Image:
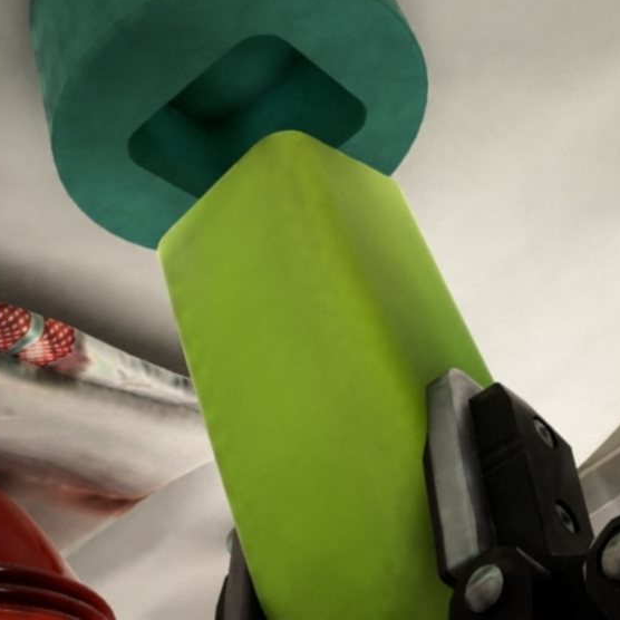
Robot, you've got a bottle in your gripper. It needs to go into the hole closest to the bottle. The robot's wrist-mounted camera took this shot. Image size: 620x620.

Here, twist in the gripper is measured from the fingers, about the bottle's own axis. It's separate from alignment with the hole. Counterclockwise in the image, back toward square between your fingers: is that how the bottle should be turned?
No
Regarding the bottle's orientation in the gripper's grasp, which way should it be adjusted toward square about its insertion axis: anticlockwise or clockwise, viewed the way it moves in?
Clockwise
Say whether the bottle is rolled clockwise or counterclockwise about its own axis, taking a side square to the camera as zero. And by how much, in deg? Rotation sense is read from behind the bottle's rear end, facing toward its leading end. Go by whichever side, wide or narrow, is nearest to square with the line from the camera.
35° counterclockwise
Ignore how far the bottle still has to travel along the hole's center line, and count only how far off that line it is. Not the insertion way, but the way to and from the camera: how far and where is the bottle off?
2 mm too far from the camera
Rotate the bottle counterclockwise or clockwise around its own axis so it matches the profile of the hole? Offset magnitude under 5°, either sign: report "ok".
Clockwise
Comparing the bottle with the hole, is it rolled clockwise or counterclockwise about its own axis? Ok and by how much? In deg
7° counterclockwise
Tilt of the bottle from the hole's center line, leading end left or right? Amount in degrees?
1° left
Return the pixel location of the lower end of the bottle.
(281,219)
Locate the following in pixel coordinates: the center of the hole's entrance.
(251,132)
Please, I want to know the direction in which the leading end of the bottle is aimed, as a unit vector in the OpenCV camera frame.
[-0.34, -0.75, 0.57]
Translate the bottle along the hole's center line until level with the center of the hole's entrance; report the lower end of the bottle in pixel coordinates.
(252,137)
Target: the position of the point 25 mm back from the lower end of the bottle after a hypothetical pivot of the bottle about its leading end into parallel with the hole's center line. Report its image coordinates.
(317,321)
